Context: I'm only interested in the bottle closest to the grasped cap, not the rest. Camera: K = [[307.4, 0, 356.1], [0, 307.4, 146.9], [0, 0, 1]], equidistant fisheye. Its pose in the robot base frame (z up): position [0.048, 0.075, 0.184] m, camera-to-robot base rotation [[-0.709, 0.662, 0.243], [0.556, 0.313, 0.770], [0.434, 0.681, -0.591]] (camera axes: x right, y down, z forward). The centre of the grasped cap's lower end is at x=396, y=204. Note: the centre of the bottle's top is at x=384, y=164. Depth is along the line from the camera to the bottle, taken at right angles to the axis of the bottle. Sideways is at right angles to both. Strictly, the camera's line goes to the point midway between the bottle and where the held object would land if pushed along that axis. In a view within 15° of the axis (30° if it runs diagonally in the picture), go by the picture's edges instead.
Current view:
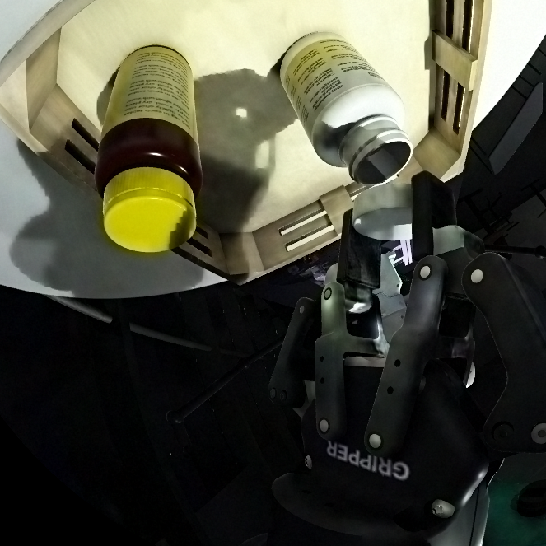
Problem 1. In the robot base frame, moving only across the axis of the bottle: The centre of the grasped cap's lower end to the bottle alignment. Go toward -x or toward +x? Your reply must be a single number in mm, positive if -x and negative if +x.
5.1

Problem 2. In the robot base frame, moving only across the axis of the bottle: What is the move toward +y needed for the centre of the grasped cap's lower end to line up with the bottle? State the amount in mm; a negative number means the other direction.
4.6

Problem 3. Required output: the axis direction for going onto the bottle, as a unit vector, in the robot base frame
[0.00, 0.00, -1.00]

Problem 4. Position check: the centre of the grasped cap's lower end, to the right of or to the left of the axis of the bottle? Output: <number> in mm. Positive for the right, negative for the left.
-6.1

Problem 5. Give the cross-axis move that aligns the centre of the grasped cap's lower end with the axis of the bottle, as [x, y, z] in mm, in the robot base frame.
[-5.1, 4.6, 0.0]

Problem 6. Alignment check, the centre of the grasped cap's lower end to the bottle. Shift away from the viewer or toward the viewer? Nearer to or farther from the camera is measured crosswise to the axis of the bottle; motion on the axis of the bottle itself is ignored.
Away
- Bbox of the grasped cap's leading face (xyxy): [353, 182, 439, 221]
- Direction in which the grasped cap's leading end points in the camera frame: [0.03, -0.80, 0.60]
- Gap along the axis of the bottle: 23.8 mm
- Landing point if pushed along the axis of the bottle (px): x=373, y=168
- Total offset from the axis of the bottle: 6.9 mm
